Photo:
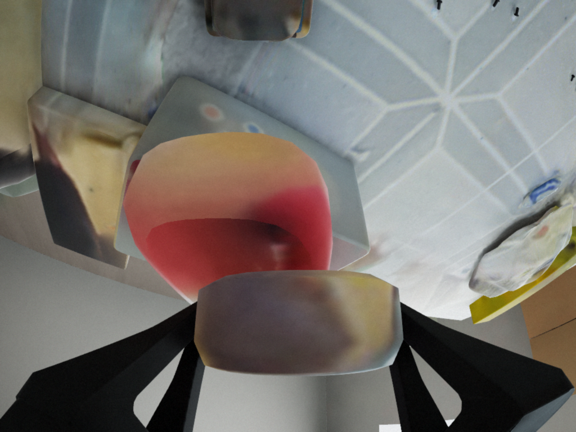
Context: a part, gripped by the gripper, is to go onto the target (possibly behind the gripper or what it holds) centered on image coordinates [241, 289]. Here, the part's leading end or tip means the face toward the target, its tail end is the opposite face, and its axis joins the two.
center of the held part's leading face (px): (296, 308)
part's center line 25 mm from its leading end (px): (296, 361)
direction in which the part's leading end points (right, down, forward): [0.01, -0.87, 0.48]
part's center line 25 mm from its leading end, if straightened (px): (297, 360)
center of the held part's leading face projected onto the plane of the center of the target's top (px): (296, 286)

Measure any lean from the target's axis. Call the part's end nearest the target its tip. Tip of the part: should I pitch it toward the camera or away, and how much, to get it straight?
Away, 7°

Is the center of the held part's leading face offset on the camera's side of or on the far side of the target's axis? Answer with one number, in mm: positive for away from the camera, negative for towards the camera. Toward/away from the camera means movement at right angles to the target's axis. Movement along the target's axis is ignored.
-7
